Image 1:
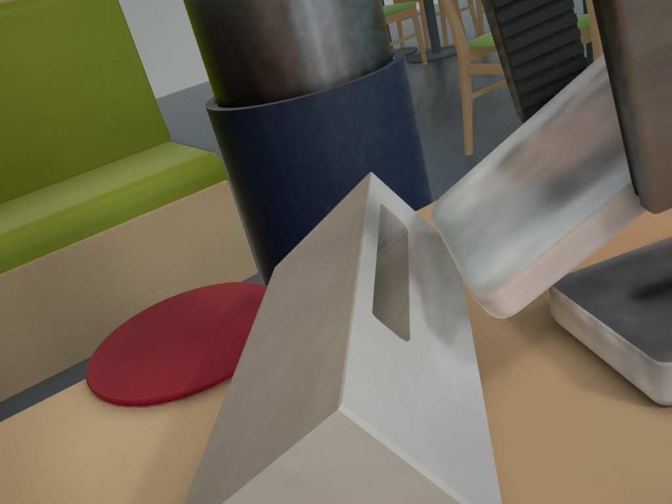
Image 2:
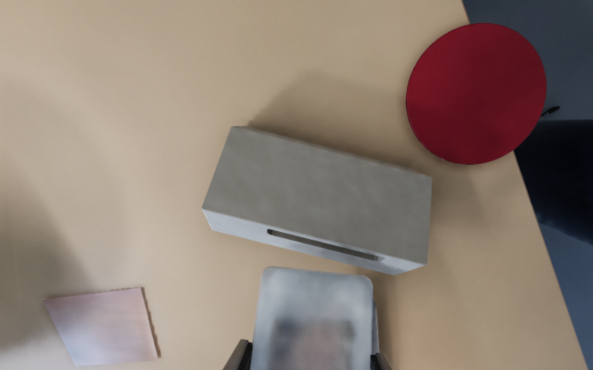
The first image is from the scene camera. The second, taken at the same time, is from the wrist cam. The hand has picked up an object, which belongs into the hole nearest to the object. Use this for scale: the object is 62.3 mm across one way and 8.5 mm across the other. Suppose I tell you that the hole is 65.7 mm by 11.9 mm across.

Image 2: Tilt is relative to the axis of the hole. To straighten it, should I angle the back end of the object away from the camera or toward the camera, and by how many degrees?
Toward the camera, 5 degrees

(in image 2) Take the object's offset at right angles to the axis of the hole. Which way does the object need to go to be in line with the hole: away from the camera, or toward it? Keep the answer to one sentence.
It needs to go toward the camera.

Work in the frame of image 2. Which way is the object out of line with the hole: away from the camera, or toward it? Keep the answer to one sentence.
It is out of line away from the camera.

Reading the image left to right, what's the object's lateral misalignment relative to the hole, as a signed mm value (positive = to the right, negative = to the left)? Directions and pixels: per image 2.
-1.5 mm

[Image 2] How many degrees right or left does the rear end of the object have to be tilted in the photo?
7° left.

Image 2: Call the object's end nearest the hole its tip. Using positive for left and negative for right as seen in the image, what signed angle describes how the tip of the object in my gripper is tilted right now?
7°

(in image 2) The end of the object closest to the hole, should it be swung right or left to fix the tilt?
It should be swung right.
